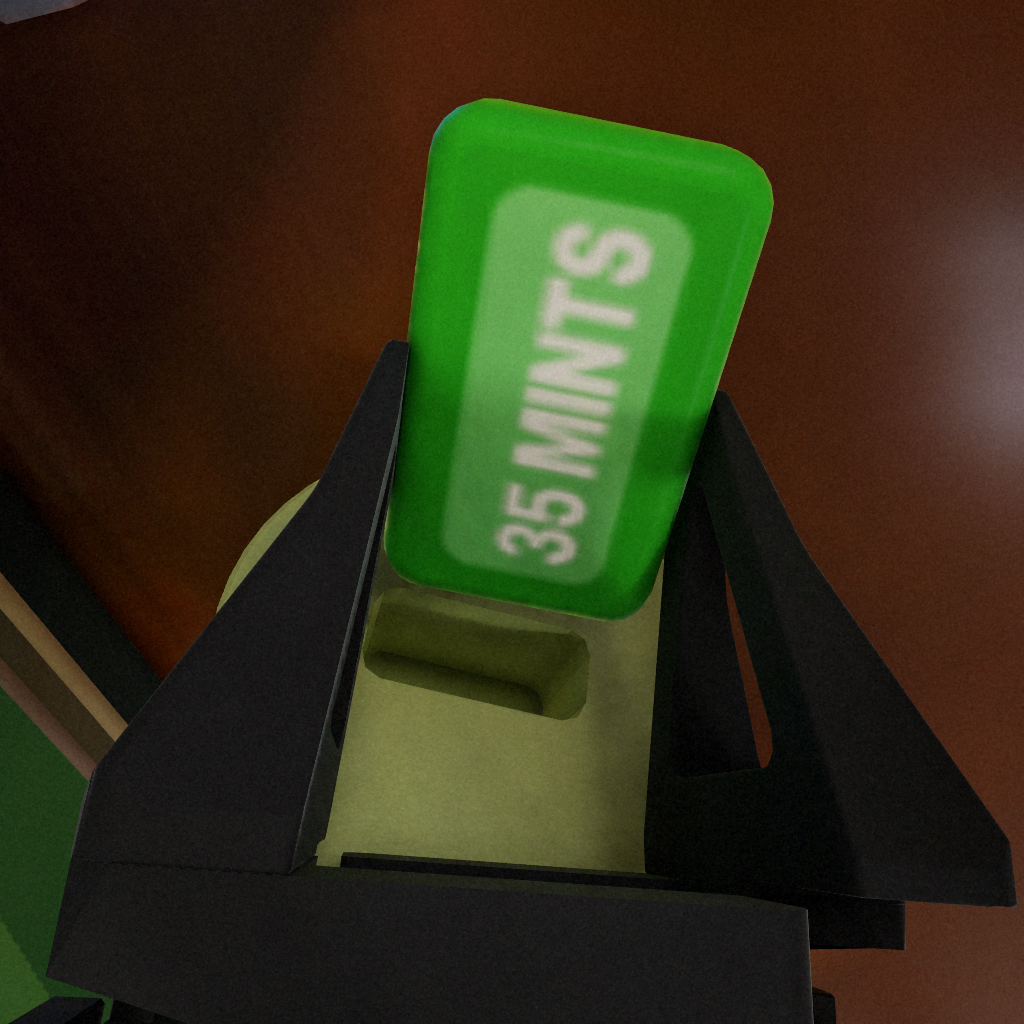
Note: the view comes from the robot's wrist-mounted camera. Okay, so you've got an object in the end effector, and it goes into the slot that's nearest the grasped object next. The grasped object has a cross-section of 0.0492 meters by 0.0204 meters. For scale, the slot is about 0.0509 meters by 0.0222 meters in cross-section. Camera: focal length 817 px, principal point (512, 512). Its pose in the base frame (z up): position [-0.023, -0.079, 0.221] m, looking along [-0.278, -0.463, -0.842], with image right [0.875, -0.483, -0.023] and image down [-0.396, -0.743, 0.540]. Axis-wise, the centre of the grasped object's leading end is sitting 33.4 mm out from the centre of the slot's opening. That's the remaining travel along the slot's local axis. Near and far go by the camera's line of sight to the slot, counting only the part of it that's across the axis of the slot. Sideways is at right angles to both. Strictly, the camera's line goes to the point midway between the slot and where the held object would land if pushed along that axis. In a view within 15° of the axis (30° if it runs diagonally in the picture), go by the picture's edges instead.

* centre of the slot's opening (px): (480, 652)
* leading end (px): (513, 583)
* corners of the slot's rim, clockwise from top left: (379, 582), (592, 635), (584, 725), (356, 672)
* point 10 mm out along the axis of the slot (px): (491, 634)
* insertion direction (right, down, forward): [-0.26, 0.52, 0.81]
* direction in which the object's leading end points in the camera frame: [-0.18, 0.86, 0.49]
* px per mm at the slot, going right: 4.5
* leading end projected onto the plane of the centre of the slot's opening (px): (473, 651)
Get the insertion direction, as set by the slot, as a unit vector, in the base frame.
[-0.66, -0.64, -0.39]
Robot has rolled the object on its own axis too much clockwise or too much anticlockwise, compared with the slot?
clockwise
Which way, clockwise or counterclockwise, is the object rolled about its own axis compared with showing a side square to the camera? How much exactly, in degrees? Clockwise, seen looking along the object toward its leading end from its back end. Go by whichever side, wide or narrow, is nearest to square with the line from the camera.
2° counterclockwise
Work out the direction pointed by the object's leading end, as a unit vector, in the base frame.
[-0.63, -0.78, 0.05]
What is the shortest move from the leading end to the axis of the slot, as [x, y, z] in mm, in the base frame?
[1.1, -1.2, 0.0]
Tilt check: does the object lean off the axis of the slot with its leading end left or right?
right
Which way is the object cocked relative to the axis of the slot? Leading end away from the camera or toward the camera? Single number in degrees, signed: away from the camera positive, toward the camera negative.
-23
